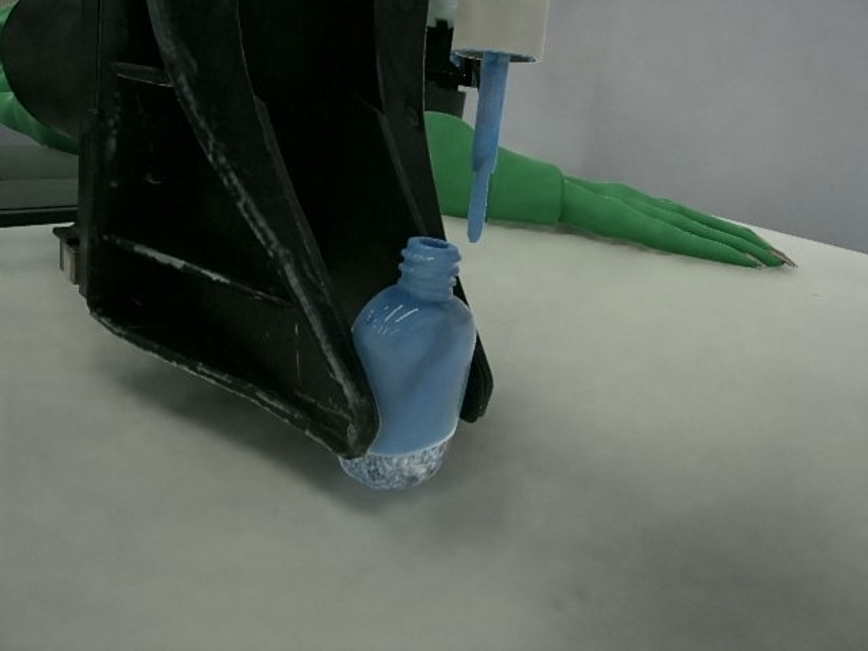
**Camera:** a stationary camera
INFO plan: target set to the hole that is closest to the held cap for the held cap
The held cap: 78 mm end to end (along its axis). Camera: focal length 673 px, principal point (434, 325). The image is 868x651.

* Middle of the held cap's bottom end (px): (473, 242)
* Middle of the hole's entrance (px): (433, 243)
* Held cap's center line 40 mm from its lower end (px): (500, 23)
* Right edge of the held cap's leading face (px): (480, 243)
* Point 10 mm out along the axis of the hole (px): (442, 196)
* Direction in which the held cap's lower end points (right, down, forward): [-0.11, 0.96, 0.28]
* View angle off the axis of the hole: 77°
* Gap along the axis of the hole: 3.3 mm
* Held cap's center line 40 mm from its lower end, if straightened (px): (518, 23)
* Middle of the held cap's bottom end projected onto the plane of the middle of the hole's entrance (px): (470, 258)
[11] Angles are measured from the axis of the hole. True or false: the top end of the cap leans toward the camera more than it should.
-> False
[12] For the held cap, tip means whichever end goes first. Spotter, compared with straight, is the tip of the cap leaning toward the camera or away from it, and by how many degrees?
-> Toward the camera, 4°
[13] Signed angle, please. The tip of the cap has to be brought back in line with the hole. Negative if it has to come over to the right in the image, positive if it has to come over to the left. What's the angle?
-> 4°
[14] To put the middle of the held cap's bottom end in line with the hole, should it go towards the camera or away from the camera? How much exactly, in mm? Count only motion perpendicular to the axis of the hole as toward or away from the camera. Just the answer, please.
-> Away, 6.4 mm
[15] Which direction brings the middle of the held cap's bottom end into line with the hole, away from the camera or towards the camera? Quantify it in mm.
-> Away, 6.4 mm
